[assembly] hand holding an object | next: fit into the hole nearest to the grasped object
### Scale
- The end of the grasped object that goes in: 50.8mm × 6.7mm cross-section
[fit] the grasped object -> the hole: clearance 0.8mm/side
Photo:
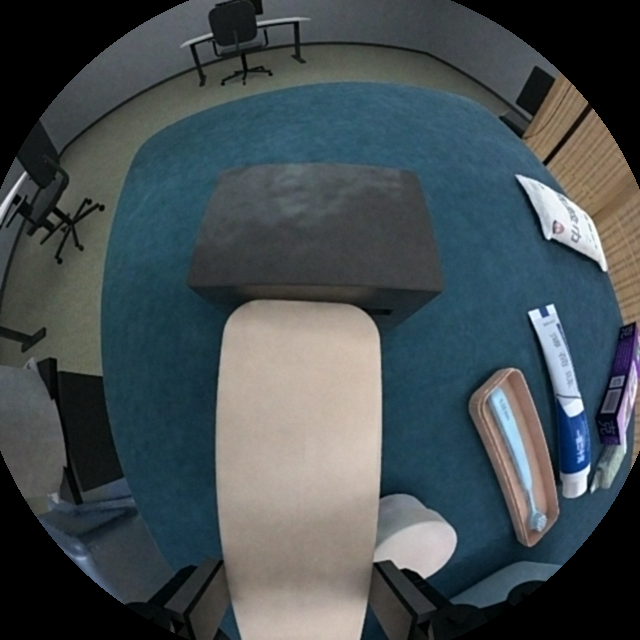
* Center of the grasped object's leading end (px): (303, 303)
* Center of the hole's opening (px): (324, 310)
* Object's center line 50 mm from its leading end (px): (298, 459)
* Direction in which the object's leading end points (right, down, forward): [0.02, -0.95, 0.32]
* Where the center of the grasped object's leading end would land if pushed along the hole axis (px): (303, 301)
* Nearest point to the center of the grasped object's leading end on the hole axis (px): (324, 312)
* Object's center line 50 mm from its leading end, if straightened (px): (298, 455)
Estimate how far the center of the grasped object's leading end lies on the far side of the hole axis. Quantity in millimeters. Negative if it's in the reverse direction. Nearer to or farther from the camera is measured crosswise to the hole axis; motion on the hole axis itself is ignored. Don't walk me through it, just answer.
-9.7
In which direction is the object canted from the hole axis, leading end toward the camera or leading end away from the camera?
Away
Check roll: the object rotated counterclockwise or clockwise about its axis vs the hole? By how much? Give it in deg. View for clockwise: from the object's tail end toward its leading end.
Clockwise, 5°
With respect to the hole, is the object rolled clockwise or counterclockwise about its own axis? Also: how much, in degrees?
Clockwise, 5°
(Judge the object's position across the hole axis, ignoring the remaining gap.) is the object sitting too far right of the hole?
no
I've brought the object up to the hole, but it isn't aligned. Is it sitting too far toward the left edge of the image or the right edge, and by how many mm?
The left edge, 7.5 mm
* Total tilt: 4°
